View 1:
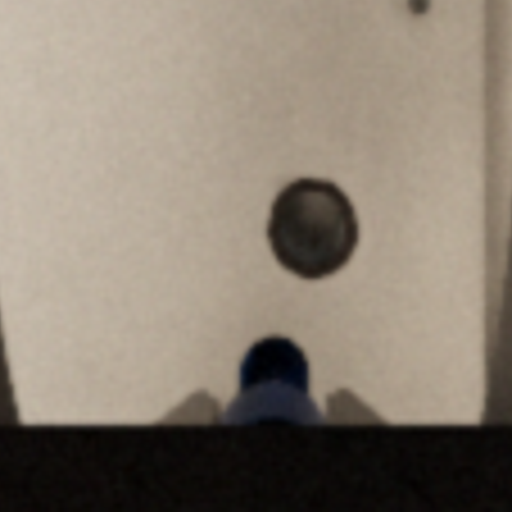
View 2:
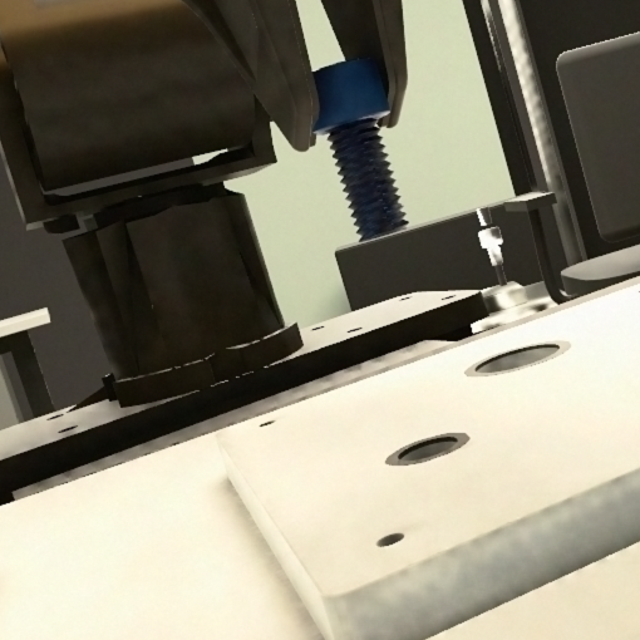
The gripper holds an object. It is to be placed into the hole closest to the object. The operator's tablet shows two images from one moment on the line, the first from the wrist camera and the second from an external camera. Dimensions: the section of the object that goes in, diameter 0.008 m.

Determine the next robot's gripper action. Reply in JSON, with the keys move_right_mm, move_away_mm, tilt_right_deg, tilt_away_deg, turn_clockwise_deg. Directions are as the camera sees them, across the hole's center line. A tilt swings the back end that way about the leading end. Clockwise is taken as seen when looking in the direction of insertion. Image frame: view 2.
{"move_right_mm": -2.8, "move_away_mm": -6.8, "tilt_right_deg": 1, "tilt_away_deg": -1, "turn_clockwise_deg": 0}
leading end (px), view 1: (274, 374)
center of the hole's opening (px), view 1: (312, 228)
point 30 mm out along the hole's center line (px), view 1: (314, 311)
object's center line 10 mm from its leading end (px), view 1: (272, 417)
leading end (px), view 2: (384, 234)
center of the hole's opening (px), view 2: (427, 448)
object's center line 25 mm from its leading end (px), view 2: (334, 71)
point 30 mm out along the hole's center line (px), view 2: (370, 252)
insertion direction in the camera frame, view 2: [0.27, 0.96, 0.13]
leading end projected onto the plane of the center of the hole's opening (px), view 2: (442, 432)
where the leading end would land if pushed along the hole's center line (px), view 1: (279, 274)
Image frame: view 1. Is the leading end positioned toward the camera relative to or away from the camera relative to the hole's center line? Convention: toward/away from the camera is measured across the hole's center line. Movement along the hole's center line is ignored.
away
